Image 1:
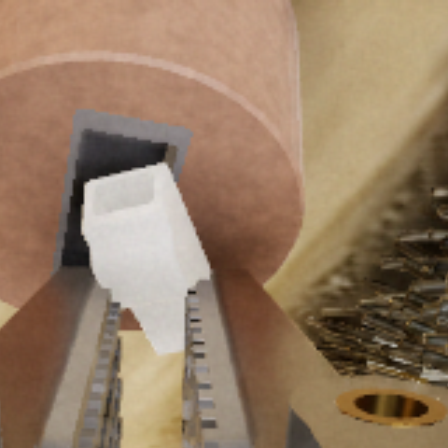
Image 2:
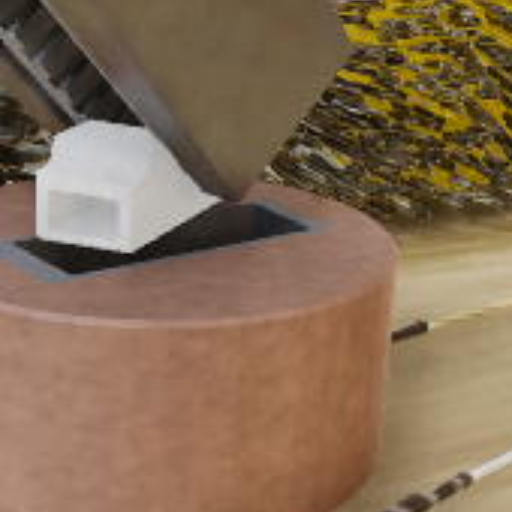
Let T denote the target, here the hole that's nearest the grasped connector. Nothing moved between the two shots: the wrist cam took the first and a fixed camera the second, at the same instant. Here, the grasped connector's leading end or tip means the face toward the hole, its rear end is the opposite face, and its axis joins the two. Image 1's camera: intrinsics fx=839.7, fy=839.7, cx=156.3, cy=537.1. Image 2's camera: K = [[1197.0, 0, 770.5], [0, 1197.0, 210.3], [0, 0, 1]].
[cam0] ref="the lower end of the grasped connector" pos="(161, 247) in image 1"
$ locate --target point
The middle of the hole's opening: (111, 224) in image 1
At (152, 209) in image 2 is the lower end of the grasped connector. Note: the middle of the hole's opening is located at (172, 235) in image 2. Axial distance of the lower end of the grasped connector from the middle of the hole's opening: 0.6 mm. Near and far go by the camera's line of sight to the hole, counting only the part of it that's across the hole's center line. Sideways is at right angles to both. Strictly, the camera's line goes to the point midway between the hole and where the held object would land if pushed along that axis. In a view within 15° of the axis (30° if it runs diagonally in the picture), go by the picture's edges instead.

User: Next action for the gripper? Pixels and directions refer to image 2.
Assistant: Twist the grasped connector 30 degrees clockwise, as seen from its rear end. Move the grasped connector 2.0 mm right and 6.7 mm toward the camera. Then guide it straight in.
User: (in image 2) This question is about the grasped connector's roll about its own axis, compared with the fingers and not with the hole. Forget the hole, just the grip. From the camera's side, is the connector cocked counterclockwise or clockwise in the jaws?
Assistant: counterclockwise
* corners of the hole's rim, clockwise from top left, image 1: (81, 128), (179, 146), (133, 297), (57, 285)
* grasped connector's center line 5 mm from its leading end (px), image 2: (153, 166)
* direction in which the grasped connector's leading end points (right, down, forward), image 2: [-0.16, 0.95, 0.28]
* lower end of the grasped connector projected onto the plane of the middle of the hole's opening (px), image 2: (152, 214)
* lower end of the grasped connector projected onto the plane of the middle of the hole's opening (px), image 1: (161, 243)
